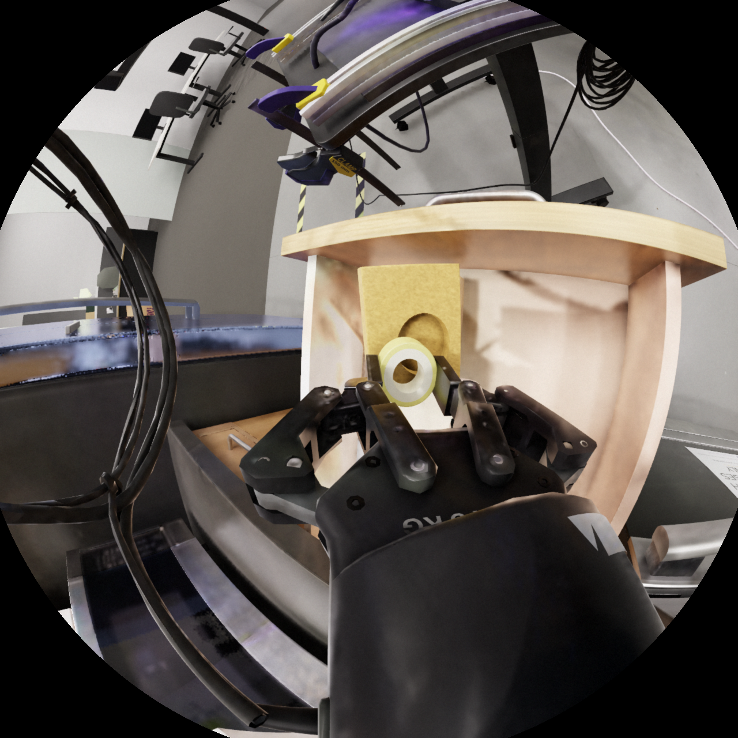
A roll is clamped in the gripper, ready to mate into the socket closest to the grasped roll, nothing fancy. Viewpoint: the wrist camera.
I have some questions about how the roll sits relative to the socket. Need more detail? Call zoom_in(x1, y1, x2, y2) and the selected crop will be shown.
zoom_in(300, 280, 500, 480)
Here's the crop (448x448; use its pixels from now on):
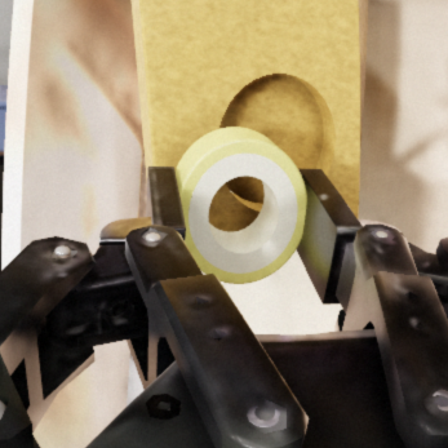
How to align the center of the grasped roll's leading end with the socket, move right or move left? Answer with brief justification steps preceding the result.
Leading end at [232, 196], socket at [278, 145]
Gap along the axis ≈ 11.0 mm
Pushed straight in, it lands at [223, 185]
Its miss has a component of 53.1 px left
Scale that way ≈ 3.16 px/mm
Offset = 53.1 / 3.16 = 16.8 mm
So: right
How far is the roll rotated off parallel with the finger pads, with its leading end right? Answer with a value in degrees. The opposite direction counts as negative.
-1
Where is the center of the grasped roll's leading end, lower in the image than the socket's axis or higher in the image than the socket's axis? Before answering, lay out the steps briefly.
Leading end at [232, 196], socket at [278, 145]
Gap along the axis ≈ 11.0 mm
Pushed straight in, it lands at [223, 185]
Its miss has a component of 38.4 px down in the image
Scale that way ≈ 3.18 px/mm
Offset = 38.4 / 3.18 = 12.1 mm
So: lower
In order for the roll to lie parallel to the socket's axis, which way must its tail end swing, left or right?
right
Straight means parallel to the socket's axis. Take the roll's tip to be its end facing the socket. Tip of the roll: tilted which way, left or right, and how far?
4° to the right
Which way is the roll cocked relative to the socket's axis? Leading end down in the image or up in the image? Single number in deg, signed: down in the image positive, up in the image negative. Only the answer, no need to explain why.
-1
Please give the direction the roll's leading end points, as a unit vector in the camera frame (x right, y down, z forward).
[-0.06, -0.33, 0.94]
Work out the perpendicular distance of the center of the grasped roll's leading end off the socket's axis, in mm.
20.7
